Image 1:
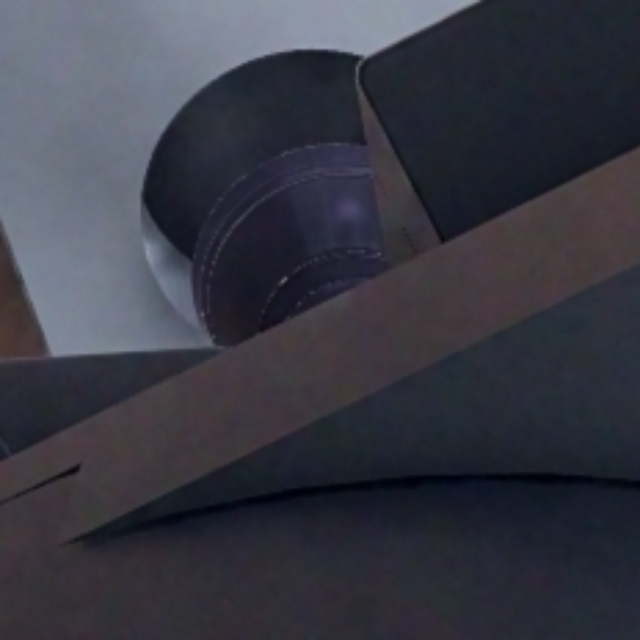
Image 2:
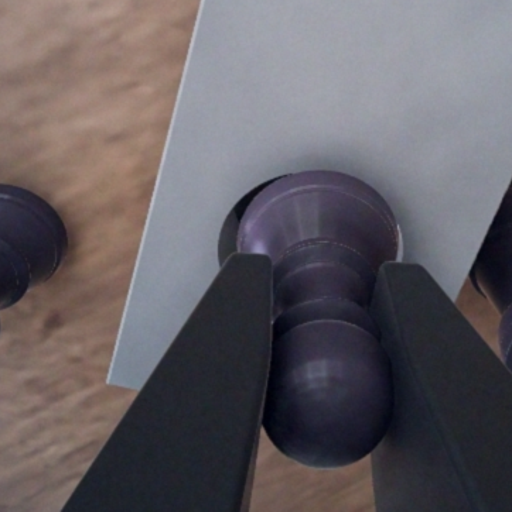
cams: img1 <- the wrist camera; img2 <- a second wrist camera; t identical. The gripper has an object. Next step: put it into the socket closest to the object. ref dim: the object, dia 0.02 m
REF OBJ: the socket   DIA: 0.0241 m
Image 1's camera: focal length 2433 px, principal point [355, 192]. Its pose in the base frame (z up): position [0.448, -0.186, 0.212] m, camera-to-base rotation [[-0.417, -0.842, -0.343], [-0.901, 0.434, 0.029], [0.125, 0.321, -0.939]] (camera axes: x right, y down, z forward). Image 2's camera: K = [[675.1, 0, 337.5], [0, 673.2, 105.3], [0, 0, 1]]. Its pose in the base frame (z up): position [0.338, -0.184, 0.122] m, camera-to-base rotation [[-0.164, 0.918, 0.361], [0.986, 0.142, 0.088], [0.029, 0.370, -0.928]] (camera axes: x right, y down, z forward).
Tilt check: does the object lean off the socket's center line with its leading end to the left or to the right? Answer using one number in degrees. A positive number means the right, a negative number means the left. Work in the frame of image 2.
-1.4

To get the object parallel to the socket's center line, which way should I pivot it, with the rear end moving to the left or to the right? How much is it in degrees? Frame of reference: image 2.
Left, 1.4 degrees

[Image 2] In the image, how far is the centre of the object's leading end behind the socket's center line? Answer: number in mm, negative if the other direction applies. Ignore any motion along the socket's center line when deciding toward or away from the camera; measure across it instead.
-3.8

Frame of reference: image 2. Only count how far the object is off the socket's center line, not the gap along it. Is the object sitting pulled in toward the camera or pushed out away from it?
Pulled in toward the camera, 3.8 mm.

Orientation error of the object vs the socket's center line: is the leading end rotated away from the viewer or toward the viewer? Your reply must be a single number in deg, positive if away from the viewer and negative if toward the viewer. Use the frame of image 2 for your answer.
2.8

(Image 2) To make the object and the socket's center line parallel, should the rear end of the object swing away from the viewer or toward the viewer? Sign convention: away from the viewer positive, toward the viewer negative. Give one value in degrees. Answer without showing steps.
2.8
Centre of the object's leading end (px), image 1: [331, 273]
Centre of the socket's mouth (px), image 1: [308, 210]
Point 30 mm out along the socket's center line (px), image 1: [361, 372]
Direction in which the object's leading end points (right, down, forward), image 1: [-0.13, -0.37, 0.92]
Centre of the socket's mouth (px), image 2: [310, 254]
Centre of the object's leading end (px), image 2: [318, 242]
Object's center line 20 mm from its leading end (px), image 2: [324, 349]
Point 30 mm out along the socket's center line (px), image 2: [307, 446]
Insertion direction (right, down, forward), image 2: [-0.03, -0.37, 0.93]
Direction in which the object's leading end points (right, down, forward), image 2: [-0.05, -0.32, 0.94]
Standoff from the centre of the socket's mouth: 3.1 mm
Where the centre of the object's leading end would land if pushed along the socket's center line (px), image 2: [318, 228]
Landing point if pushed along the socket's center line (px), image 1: [326, 258]

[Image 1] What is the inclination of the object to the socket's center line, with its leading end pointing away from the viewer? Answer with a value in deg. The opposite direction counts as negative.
-3.1
